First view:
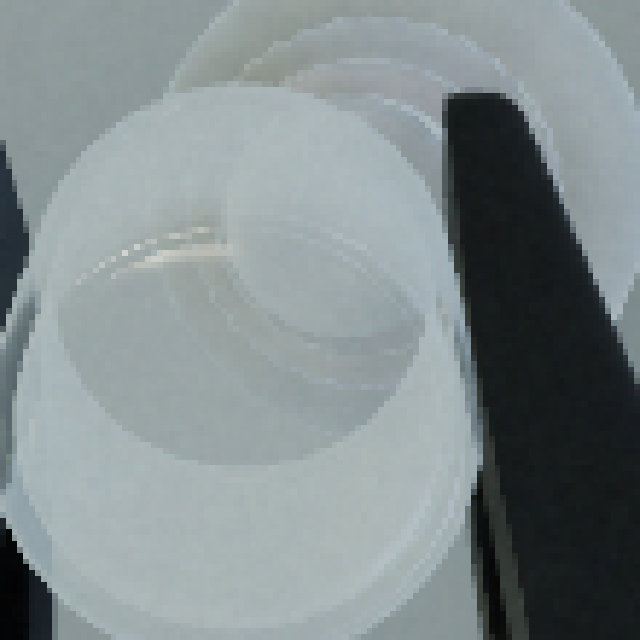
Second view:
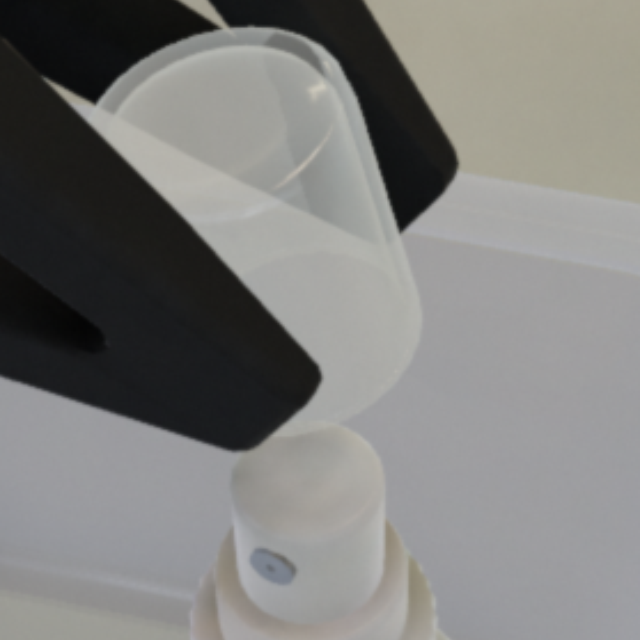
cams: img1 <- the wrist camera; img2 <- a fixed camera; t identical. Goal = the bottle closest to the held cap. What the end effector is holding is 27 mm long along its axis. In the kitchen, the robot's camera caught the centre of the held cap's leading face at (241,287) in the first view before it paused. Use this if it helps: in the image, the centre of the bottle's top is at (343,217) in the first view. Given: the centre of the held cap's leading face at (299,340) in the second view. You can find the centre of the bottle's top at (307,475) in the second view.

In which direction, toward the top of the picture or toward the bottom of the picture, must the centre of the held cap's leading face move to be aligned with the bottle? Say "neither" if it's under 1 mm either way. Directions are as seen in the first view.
Up
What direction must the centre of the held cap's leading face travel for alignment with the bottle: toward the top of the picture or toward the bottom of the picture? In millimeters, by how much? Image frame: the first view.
3.1 mm up
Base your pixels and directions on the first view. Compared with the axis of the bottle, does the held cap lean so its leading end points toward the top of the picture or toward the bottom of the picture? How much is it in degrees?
11.1 deg up
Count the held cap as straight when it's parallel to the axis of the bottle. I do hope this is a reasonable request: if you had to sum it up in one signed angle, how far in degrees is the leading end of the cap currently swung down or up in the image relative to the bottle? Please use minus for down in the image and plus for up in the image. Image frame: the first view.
+11.1°
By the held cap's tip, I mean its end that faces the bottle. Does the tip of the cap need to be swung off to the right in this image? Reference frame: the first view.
Yes.
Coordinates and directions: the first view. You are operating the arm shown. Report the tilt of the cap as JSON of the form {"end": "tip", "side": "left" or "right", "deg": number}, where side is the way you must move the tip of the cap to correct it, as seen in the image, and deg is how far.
{"end": "tip", "side": "right", "deg": 5.7}
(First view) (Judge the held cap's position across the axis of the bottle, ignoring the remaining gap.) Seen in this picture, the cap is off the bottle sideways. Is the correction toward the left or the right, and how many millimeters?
Toward the right, 4.2 mm
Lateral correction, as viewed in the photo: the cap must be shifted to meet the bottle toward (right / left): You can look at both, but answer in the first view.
Right
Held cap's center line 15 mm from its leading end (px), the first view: (237,368)
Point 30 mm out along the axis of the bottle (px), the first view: (290,242)
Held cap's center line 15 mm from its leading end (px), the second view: (253,220)
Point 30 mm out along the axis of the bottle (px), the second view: (296,246)
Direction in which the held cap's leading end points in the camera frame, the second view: [0.18, 0.64, 0.74]
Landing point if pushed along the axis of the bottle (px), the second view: (303,428)
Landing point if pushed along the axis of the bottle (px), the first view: (267,274)
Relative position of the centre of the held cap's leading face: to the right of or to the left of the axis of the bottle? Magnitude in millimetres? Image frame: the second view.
0.1 mm left
